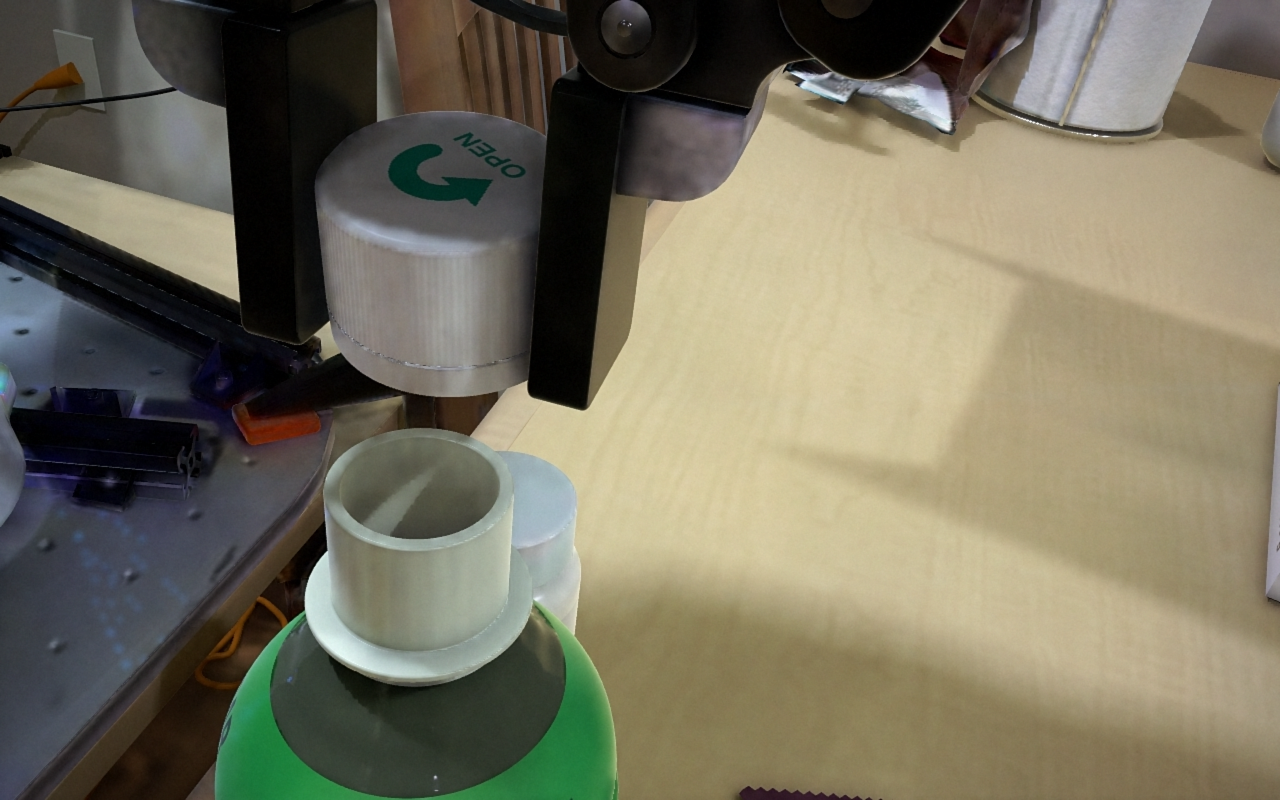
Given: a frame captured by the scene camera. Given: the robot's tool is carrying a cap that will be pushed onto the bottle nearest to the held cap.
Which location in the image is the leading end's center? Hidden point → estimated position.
[456, 314]
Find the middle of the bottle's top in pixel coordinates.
[420, 483]
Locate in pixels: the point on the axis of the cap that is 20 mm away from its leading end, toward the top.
[448, 178]
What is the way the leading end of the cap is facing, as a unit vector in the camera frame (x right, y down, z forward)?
[-0.08, 0.72, 0.69]
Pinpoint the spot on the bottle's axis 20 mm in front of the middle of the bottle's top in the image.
[419, 360]
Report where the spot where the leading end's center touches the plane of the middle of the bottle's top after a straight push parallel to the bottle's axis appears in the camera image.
[454, 459]
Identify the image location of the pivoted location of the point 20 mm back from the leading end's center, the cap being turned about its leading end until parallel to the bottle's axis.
[458, 167]
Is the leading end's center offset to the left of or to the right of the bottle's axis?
right
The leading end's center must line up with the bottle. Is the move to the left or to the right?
left
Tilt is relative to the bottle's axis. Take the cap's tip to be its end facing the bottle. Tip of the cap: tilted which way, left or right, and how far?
3° to the right
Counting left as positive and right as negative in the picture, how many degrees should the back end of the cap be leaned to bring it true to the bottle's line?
-3°
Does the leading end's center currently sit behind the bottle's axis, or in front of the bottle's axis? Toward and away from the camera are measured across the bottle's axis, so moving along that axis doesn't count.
behind
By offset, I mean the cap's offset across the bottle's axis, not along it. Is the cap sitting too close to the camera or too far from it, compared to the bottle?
Too far
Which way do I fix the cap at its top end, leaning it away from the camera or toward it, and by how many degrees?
Away from the camera, 8°
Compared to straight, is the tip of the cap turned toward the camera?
No
